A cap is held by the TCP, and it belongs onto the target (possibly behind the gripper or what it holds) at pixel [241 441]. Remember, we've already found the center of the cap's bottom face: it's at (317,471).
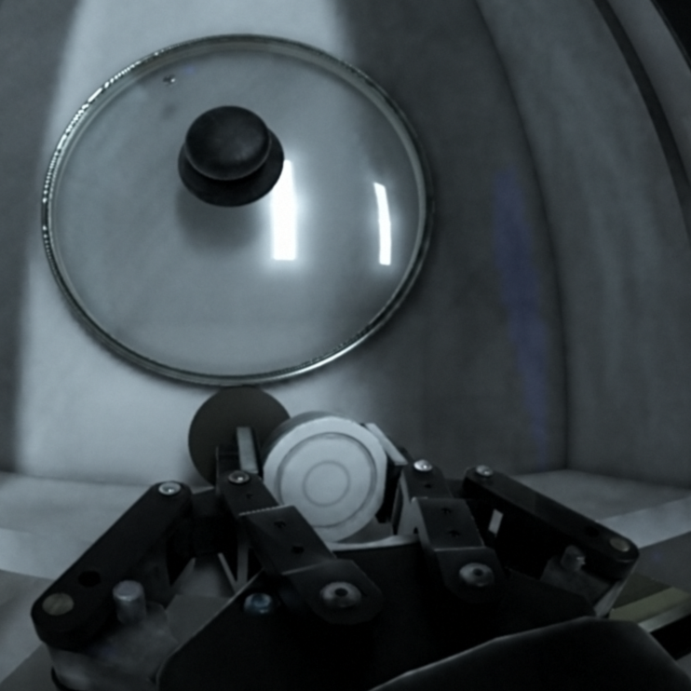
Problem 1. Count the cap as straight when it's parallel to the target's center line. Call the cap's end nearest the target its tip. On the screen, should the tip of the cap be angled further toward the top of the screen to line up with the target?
No
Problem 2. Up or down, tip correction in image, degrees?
Down 11°
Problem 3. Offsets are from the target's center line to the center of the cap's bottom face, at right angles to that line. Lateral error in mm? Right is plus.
26 mm
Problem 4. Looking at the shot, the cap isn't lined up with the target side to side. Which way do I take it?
Left
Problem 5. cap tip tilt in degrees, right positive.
-7
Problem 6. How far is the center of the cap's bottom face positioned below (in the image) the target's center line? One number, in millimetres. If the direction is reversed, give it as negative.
9
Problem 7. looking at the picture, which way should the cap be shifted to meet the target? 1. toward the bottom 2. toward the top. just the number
2
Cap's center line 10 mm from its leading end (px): (324,481)
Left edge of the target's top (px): (187,440)
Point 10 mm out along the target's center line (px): (240,443)
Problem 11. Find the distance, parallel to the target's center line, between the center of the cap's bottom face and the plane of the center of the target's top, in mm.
Unclear when looking along the axis: about 19 to 38 mm. A look from the side would settle it.
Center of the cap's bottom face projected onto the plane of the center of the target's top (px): (310,463)
